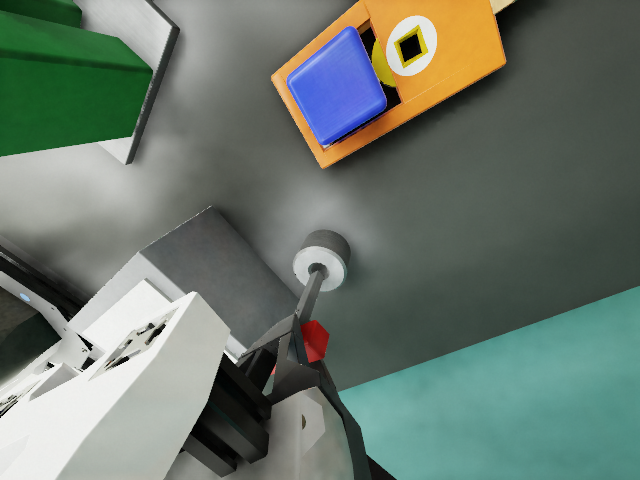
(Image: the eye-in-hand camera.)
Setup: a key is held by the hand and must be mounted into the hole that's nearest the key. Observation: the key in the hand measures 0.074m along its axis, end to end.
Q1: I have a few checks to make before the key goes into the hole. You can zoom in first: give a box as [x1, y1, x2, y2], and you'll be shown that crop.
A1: [270, 220, 370, 320]
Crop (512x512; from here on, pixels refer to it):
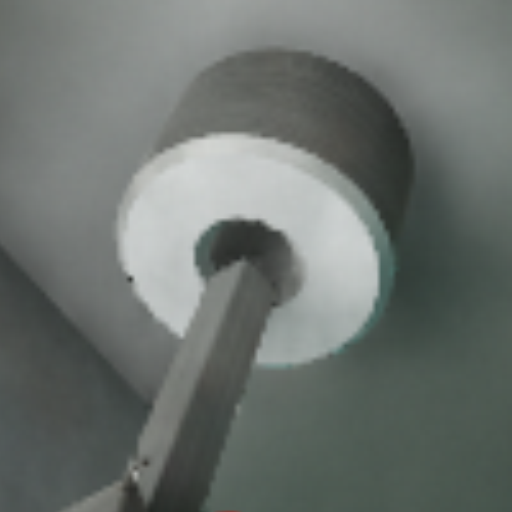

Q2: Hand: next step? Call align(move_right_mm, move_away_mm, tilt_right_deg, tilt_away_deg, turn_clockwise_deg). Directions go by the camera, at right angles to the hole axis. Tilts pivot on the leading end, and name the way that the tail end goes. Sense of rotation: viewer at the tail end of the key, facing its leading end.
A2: align(-0.2, 0.0, 1, 0, 0)
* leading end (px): [243, 285]
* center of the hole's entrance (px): [249, 264]
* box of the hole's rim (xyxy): [197, 220, 301, 307]
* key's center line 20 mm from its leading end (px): [209, 373]
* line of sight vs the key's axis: 40 deg
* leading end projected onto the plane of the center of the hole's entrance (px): [250, 265]
